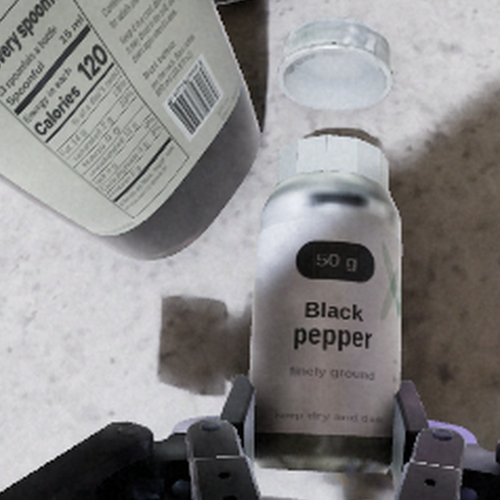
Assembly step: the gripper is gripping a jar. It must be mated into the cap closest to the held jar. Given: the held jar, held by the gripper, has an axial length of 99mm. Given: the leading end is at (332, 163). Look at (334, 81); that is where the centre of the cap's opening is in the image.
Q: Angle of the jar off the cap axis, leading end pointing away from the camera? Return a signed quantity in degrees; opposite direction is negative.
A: +1

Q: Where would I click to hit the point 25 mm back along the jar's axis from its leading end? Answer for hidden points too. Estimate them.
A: (330, 232)

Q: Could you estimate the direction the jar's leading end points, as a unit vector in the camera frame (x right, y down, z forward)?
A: [0.05, -0.96, 0.26]

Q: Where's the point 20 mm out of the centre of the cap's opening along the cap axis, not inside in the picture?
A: (333, 127)

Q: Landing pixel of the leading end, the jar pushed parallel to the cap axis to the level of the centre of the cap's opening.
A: (335, 74)

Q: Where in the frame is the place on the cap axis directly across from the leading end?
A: (331, 169)

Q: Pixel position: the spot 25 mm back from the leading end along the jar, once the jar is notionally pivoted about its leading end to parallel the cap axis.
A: (329, 233)
